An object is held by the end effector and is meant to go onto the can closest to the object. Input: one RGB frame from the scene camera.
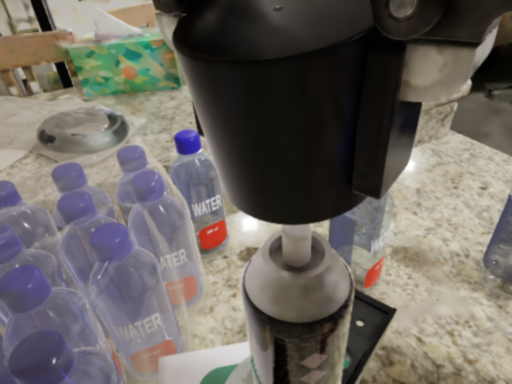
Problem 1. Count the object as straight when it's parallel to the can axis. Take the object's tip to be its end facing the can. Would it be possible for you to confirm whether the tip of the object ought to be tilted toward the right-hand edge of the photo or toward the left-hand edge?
It ought to be tilted toward the left-hand edge.

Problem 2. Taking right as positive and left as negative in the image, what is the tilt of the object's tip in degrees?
6°

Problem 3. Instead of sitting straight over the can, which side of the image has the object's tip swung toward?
Right

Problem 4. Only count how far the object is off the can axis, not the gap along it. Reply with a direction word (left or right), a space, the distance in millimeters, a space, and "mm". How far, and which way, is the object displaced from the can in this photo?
right 0.7 mm

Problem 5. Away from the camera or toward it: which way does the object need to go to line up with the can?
away

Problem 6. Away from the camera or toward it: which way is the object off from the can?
toward

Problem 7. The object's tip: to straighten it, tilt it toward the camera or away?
Toward, by 10°.

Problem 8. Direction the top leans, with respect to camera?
Toward the camera.

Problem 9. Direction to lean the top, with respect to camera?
Away from the camera.
